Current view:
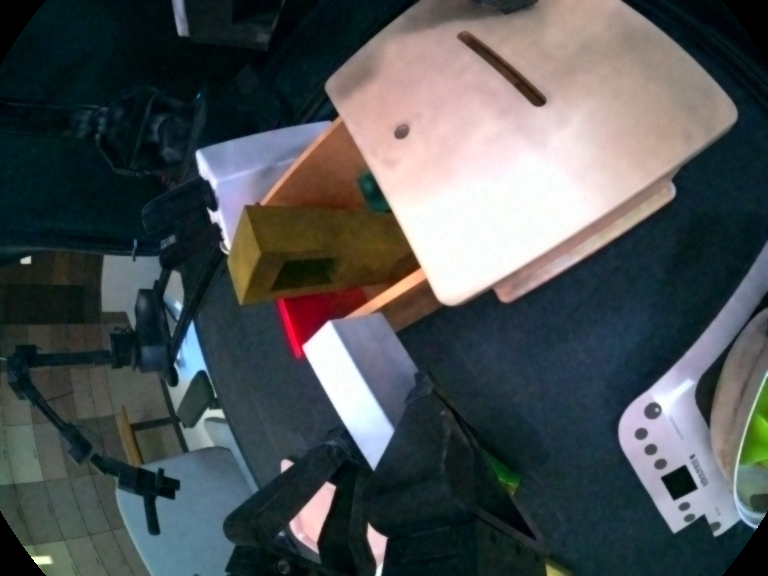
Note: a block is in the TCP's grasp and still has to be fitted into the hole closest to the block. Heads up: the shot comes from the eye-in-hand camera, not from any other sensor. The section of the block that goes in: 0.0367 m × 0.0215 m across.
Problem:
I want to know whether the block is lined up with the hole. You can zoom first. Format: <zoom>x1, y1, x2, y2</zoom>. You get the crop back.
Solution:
<zoom>160, 170, 410, 420</zoom>
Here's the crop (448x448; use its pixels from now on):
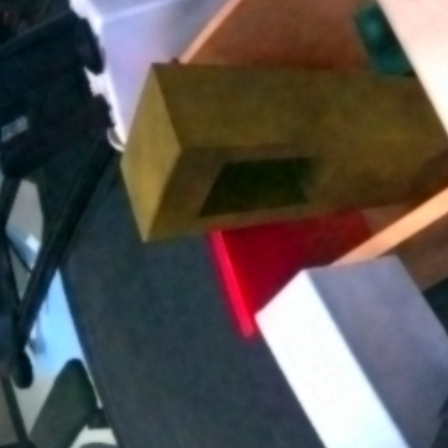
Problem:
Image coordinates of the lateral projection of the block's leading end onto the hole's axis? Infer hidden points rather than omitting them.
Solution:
(323, 292)
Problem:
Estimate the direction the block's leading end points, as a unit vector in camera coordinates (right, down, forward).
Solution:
[-0.52, -0.79, 0.32]
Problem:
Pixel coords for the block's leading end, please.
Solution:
(328, 283)
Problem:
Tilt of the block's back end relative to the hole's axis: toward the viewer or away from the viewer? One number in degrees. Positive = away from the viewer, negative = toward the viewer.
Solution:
0
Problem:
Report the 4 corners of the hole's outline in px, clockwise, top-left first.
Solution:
(223, 162), (347, 154), (310, 203), (196, 218)
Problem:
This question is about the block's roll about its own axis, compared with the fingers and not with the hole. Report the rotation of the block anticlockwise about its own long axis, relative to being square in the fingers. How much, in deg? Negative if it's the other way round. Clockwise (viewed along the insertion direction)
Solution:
9
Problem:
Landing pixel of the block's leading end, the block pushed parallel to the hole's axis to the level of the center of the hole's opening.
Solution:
(275, 174)
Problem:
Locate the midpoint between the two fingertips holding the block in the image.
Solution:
(422, 403)
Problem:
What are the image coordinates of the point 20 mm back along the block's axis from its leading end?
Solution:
(369, 352)
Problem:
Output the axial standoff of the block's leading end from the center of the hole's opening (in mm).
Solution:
34.1
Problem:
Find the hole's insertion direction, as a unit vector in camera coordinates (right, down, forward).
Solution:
[-0.47, -0.82, 0.33]
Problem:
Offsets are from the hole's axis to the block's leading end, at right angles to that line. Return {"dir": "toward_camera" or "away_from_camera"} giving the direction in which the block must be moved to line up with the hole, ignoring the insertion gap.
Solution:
{"dir": "away_from_camera"}
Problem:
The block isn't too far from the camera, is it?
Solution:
No, it isn't.
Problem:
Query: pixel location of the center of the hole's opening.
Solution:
(272, 185)
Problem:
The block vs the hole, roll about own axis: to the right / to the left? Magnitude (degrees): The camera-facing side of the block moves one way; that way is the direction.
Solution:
12° right
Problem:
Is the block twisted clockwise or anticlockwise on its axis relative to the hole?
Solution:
clockwise
